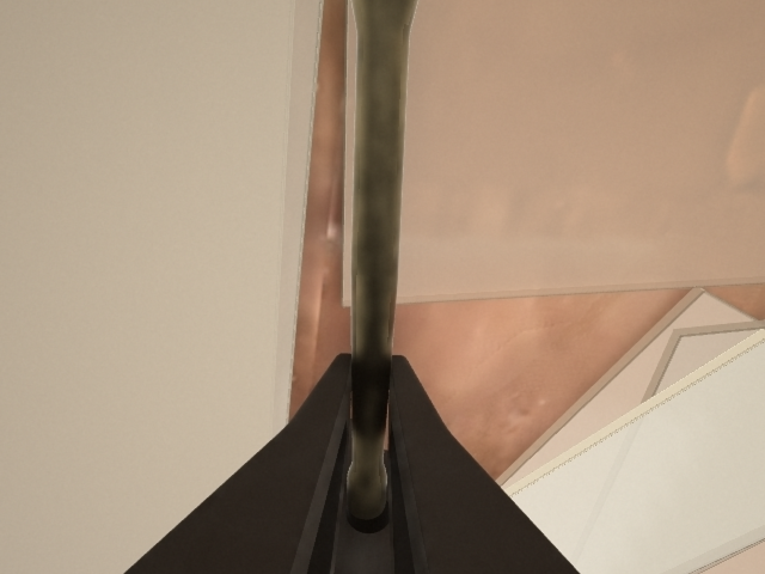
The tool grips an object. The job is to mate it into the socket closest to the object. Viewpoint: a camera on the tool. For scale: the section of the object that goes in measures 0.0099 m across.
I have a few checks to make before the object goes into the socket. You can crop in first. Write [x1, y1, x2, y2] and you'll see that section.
[240, 334, 480, 574]
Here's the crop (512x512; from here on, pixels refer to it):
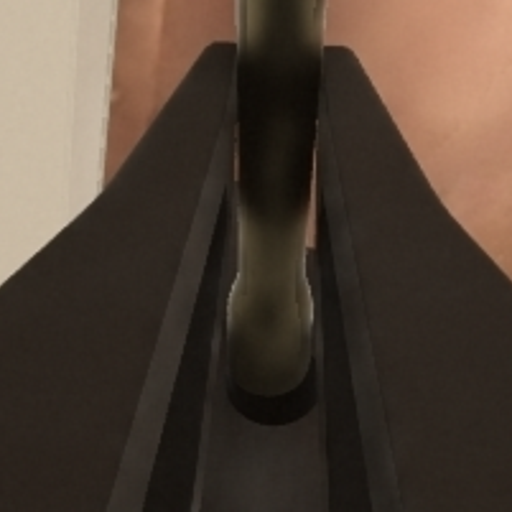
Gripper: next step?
Tilt the object's tail end 2° right and 7° to the near side, pivoting on its leading end. Shift the object 1.7 mm to the far side. Then push it straight in.
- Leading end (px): x=268, y=365
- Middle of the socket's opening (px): x=273, y=379
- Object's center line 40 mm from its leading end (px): x=278, y=81
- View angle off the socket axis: 35°
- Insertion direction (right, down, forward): [-0.07, 0.88, 0.48]
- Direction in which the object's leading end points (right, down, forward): [-0.04, 0.93, 0.37]
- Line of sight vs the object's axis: 43°
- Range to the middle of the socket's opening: 13.7 cm
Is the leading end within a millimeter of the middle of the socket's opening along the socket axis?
No
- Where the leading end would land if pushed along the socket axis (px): x=266, y=391
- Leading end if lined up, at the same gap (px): x=275, y=353
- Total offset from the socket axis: 1.9 mm
